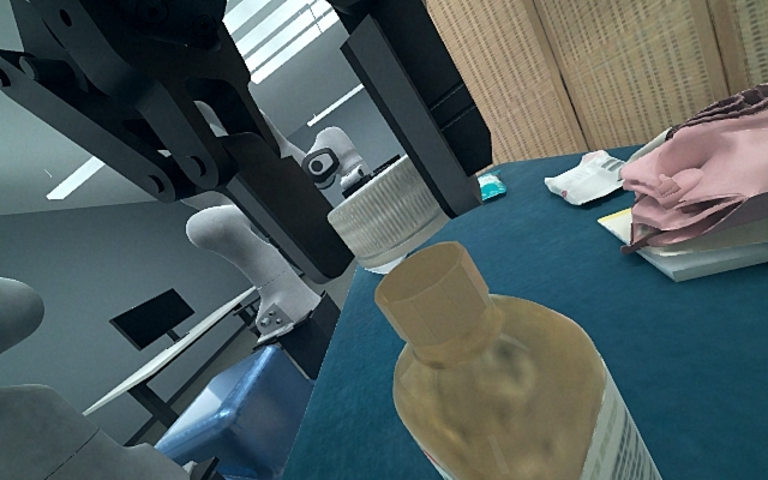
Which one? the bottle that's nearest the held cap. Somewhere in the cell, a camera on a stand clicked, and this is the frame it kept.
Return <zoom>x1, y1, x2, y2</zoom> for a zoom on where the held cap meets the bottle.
<zoom>320, 130, 540, 350</zoom>
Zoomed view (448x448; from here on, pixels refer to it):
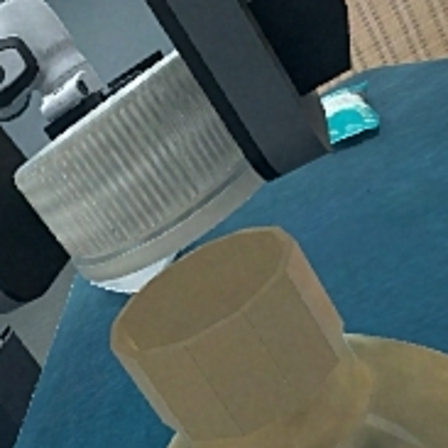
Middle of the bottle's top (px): (196, 285)
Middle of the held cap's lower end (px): (178, 201)
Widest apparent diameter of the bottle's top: 213 px
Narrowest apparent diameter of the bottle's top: 81 px
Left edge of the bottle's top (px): (108, 339)
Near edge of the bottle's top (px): (219, 329)
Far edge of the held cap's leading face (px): (162, 181)
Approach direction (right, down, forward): [0.54, 0.82, 0.20]
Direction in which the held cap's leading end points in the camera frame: [0.58, 0.77, 0.25]
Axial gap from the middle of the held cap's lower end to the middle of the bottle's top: 11.9 mm
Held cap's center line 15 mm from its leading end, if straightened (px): (127, 119)
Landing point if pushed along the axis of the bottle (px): (217, 262)
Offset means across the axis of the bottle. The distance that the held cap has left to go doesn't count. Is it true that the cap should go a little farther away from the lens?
No
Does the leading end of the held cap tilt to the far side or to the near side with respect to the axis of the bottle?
Far side
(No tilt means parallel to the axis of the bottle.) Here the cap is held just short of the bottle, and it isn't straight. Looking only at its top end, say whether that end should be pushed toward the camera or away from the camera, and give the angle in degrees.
Away from the camera, 3°
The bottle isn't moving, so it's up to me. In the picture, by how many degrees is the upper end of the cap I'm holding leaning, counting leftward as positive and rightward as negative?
3°
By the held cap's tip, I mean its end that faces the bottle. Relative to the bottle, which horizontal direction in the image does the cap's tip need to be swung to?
Left
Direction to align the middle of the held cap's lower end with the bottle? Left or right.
Left
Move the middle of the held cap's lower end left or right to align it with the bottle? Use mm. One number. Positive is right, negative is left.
-4.7
